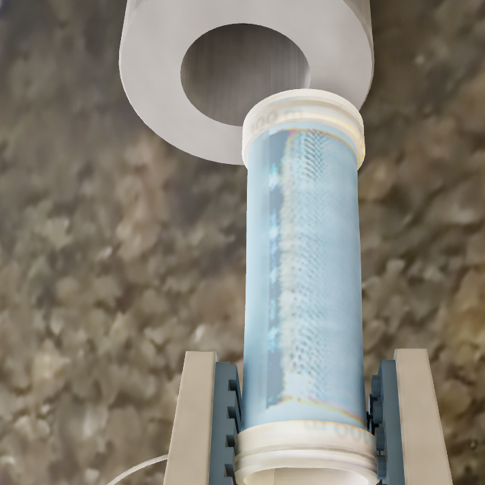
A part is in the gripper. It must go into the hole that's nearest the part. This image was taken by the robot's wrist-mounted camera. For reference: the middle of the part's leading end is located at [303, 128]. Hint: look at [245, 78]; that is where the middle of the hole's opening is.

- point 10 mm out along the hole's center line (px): [243, 118]
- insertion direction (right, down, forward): [0.04, -0.87, 0.49]

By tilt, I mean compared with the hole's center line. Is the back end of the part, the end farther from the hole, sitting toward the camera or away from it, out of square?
Away from it
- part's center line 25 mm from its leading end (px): [303, 256]

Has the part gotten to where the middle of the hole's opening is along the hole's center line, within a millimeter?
no
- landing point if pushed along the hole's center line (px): [302, 78]
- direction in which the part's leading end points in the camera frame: [0.04, -0.92, 0.40]
